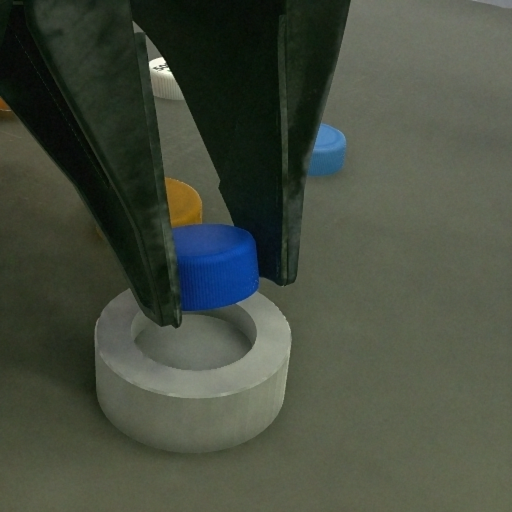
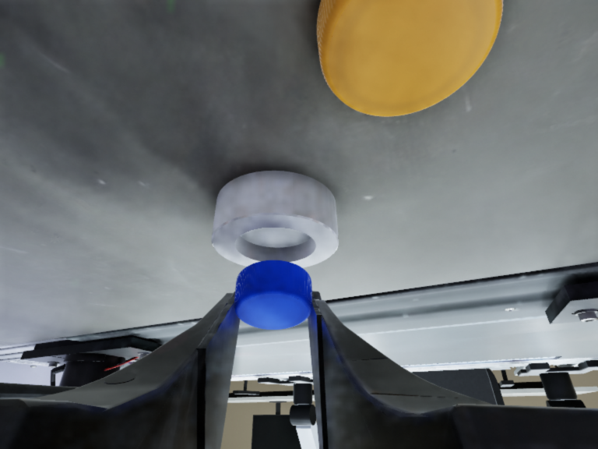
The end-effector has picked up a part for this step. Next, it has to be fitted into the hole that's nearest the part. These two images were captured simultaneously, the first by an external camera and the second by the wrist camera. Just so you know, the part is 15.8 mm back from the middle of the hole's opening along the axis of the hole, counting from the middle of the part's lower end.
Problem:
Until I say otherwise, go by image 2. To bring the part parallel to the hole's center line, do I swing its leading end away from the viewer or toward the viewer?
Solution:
toward

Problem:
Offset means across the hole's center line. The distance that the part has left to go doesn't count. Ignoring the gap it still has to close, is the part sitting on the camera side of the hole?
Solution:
No

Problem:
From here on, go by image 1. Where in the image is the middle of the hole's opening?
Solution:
(194, 329)

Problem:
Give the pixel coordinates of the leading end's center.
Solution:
(200, 287)

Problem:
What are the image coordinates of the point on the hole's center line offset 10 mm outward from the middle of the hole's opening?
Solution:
(195, 299)

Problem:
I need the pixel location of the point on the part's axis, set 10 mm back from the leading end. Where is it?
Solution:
(197, 251)

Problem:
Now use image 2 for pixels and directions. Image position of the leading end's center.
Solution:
(274, 283)

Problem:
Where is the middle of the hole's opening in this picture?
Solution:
(275, 246)

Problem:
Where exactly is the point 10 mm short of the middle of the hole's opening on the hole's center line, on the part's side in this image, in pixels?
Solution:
(275, 268)

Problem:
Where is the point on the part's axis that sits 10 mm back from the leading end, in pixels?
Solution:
(273, 304)

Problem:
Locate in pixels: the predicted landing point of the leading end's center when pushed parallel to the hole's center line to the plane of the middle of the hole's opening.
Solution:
(275, 249)

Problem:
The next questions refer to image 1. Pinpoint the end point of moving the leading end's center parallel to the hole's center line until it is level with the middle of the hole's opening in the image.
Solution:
(198, 334)
